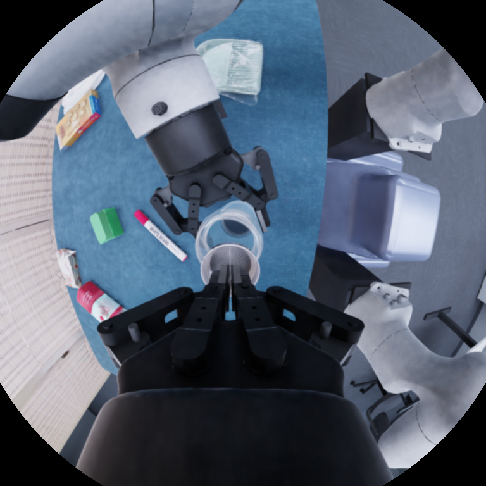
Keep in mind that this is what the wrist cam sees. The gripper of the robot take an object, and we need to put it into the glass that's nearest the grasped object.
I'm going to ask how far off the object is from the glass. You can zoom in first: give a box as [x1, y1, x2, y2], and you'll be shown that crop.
[160, 200, 300, 340]
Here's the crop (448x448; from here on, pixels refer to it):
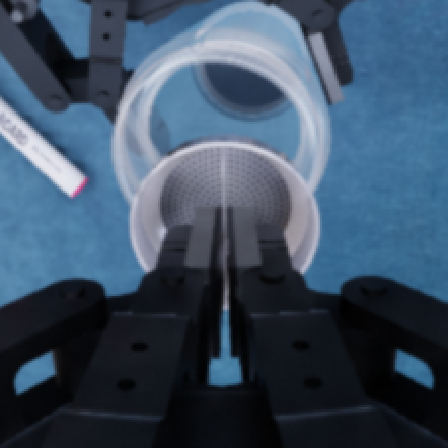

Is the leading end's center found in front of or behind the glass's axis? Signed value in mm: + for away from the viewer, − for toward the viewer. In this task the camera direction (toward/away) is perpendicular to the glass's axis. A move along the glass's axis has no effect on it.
11.3

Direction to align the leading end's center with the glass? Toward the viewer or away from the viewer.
toward

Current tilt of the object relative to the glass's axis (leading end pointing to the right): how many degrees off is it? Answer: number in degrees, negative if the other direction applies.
-6
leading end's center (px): x=225, y=207
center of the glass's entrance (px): x=214, y=157
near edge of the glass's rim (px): x=242, y=66
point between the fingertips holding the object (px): x=225, y=252
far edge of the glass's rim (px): x=188, y=240
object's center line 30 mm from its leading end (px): x=223, y=262
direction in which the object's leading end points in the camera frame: [-0.04, -0.34, 0.94]
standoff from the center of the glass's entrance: 5.7 mm
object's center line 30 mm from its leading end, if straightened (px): x=213, y=254
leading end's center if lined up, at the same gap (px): x=211, y=163
